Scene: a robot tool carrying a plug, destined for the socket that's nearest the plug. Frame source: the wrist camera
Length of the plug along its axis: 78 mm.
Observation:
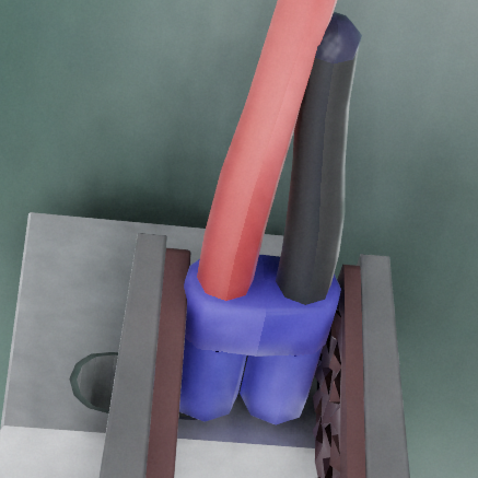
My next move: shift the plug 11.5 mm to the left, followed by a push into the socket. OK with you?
Not yet. Swing the plug's back end 12° further from the camera, pivoting on its leading end. Then make that move, and guide it straight in.
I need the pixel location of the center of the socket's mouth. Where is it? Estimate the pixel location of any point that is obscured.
(151, 385)
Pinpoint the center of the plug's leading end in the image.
(238, 396)
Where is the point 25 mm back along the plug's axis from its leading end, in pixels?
(265, 277)
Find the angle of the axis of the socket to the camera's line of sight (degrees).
46
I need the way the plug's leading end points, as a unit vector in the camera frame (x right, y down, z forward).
[-0.09, 0.68, 0.73]
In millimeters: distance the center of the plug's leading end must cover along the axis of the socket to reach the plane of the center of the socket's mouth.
1.6 mm
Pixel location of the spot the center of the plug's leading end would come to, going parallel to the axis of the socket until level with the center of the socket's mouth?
(236, 405)
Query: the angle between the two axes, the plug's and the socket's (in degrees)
12
